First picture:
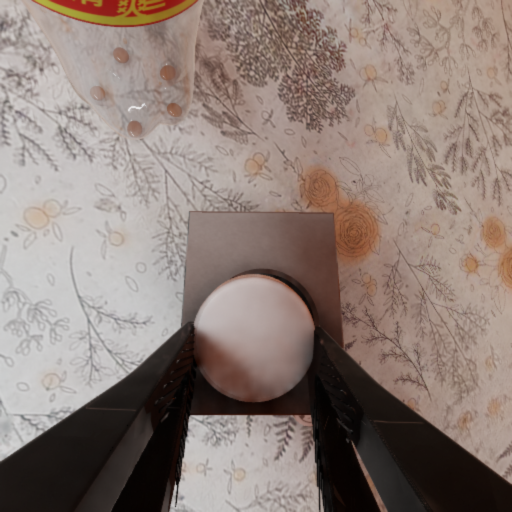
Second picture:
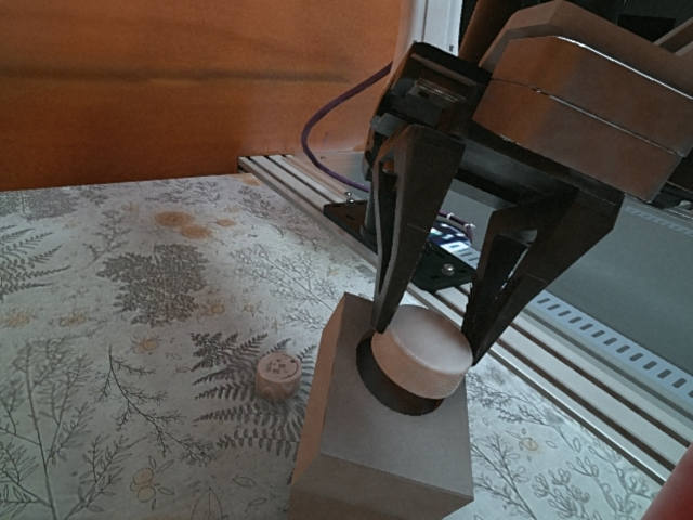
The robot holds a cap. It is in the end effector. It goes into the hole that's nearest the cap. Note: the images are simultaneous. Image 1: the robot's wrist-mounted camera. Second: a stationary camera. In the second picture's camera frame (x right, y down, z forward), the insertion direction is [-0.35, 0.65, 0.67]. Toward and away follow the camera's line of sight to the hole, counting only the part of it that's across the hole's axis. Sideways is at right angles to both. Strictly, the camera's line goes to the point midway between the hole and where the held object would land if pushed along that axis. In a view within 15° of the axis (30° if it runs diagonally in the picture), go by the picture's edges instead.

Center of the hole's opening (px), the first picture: (262, 323)
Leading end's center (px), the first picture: (253, 330)
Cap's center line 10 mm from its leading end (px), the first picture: (253, 336)
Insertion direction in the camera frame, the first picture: [-0.02, 0.27, 0.96]
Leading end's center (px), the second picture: (415, 359)
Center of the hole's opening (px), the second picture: (402, 367)
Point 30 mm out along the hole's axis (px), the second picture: (437, 327)
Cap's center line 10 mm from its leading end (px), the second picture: (426, 342)
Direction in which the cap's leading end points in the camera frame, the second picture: [-0.37, 0.79, 0.49]
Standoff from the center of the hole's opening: 4 mm
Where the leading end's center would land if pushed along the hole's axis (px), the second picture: (410, 364)
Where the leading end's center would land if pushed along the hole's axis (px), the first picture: (253, 330)
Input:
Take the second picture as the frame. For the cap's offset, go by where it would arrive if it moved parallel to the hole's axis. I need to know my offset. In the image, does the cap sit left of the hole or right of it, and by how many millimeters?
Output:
Right of it, 2 mm
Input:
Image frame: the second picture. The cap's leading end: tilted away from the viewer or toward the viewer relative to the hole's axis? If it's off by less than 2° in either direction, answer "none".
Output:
Toward
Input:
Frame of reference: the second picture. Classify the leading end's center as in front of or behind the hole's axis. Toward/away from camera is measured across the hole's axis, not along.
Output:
Behind
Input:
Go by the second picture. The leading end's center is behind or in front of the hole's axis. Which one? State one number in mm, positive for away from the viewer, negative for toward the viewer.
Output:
4
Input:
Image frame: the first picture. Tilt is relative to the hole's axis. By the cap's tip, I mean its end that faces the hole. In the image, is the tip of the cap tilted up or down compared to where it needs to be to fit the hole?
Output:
up
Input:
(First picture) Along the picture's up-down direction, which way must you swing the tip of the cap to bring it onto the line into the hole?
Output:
Downward
